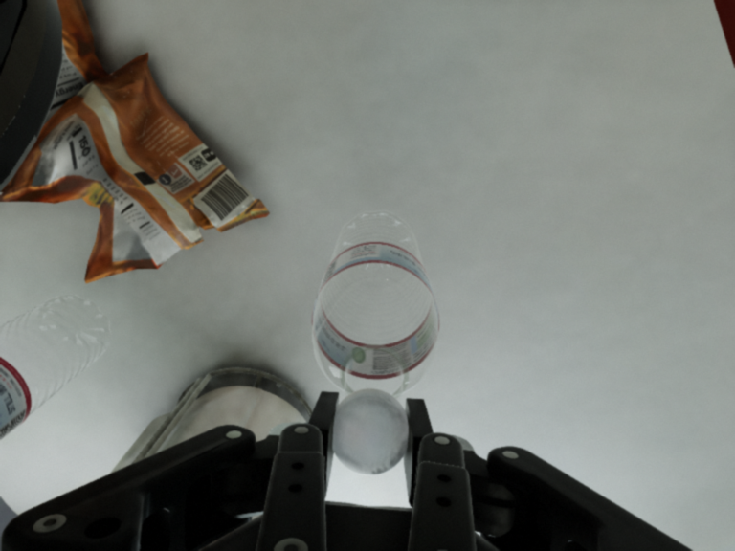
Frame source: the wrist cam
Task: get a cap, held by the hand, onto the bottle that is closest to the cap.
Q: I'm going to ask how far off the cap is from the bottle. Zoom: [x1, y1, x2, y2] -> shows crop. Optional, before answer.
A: [310, 330, 460, 480]
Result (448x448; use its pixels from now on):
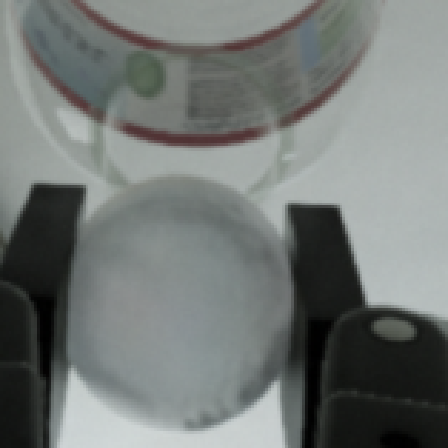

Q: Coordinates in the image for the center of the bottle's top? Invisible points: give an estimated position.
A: [188, 179]

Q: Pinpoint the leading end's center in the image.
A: [179, 287]

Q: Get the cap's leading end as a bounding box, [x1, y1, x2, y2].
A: [65, 173, 292, 401]

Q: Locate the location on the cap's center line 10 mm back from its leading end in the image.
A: [177, 315]

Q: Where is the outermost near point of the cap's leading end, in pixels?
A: [186, 173]

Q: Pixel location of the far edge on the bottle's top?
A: [183, 253]

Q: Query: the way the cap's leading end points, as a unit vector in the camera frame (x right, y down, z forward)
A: [0.03, 0.01, 1.00]

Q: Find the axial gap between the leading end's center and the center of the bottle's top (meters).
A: 0.0085 m

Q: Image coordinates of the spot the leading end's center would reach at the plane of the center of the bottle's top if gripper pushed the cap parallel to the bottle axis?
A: [181, 245]

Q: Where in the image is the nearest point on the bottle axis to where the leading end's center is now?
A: [185, 219]

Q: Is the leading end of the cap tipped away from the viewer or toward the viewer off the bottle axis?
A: Away

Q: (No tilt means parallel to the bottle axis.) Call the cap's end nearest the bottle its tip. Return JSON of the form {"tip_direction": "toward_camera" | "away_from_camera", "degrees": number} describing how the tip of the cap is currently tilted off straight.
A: {"tip_direction": "away_from_camera", "degrees": 20}

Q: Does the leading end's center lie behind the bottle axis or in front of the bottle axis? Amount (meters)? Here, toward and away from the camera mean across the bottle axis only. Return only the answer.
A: Behind, 0.0100 m

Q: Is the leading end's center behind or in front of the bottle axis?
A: Behind

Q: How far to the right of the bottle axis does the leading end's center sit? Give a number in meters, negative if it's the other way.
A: -0.0003
